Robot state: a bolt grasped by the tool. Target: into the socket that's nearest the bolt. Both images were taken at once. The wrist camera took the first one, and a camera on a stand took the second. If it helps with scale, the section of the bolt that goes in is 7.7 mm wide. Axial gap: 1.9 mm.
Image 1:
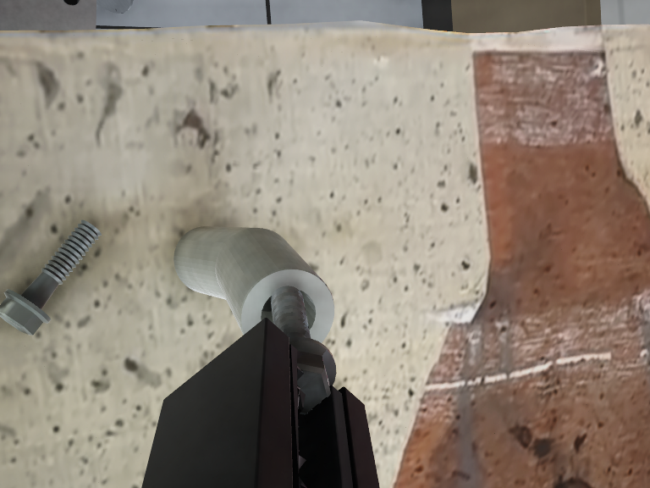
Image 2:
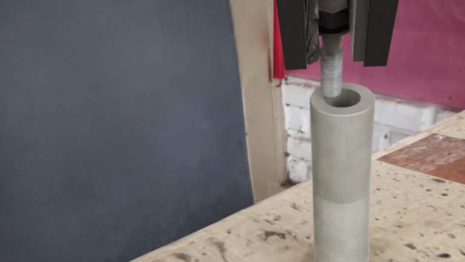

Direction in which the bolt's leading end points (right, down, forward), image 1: [-0.12, -0.40, 0.91]
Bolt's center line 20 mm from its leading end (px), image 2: [331, 47]
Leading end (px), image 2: [331, 90]
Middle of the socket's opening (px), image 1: [288, 315]
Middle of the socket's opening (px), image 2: [341, 97]
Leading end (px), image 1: [287, 300]
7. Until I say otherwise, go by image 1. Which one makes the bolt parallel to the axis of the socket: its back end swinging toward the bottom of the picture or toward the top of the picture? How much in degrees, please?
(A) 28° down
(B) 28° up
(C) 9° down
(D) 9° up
D
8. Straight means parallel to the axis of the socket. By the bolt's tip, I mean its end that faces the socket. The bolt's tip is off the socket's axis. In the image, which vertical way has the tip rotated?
Up
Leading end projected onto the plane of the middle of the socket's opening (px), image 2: [331, 94]
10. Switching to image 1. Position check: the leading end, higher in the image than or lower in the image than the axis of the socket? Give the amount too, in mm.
5 mm higher
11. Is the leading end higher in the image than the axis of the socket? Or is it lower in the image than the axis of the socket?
Higher
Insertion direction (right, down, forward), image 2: [0.12, 0.82, 0.56]
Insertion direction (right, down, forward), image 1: [-0.28, -0.25, 0.93]
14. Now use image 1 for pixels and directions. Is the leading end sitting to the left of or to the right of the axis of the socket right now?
Left
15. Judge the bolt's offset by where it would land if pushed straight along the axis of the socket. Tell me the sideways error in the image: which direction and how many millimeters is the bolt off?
Left, 1 mm
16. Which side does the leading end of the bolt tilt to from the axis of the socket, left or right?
Right
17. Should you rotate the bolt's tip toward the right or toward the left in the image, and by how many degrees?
Toward the left, 9°
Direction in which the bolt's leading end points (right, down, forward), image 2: [0.14, 0.67, 0.73]
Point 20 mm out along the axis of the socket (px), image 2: [342, 48]
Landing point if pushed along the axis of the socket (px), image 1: [285, 297]
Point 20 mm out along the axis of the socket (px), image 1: [309, 346]
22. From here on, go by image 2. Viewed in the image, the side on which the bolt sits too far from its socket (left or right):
Left
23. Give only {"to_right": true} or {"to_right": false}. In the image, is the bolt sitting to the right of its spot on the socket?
{"to_right": false}
